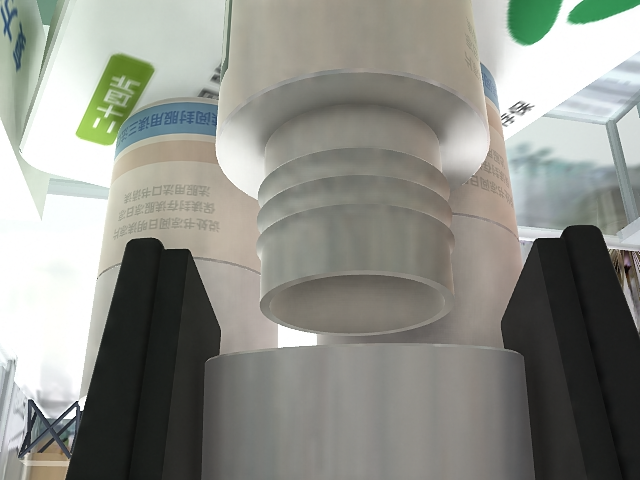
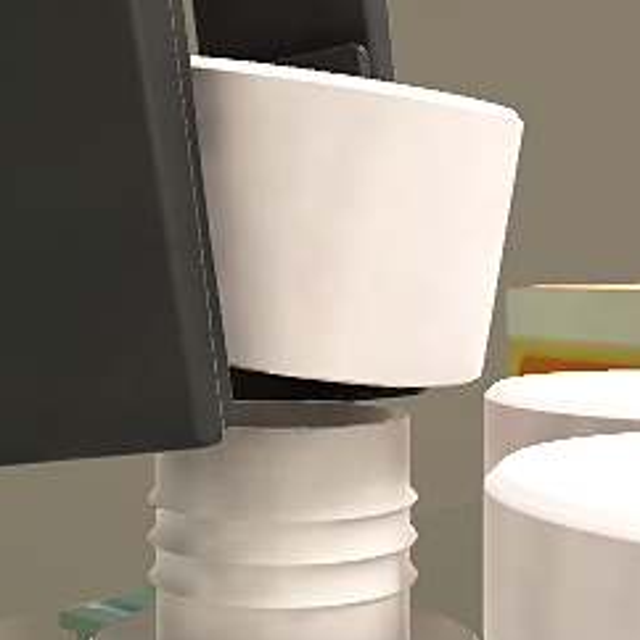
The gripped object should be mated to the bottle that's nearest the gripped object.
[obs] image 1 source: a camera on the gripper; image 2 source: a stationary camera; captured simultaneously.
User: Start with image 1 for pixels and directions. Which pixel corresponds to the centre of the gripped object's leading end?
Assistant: [362, 360]
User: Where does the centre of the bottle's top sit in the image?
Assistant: [356, 307]
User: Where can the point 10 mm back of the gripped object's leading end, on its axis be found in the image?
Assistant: [364, 441]
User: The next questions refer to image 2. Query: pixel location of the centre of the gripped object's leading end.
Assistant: [285, 343]
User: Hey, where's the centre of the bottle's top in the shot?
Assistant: [282, 413]
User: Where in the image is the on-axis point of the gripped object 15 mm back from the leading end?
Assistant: [307, 199]
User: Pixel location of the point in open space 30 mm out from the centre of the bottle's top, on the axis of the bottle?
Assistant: [280, 122]
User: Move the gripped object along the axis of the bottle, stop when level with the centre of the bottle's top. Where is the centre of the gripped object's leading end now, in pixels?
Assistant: [285, 413]
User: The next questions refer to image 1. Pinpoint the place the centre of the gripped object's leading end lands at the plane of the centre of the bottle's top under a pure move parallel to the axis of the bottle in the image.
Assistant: [360, 308]
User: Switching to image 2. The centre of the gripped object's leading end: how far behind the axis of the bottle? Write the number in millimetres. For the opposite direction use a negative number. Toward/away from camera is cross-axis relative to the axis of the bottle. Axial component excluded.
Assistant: 0.3
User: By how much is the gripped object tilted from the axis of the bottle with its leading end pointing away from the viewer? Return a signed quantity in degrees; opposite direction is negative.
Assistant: 5
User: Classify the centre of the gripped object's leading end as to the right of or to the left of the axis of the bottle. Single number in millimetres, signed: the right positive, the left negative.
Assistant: 0.4
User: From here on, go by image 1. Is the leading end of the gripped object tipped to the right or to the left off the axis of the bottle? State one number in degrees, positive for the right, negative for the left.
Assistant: 0
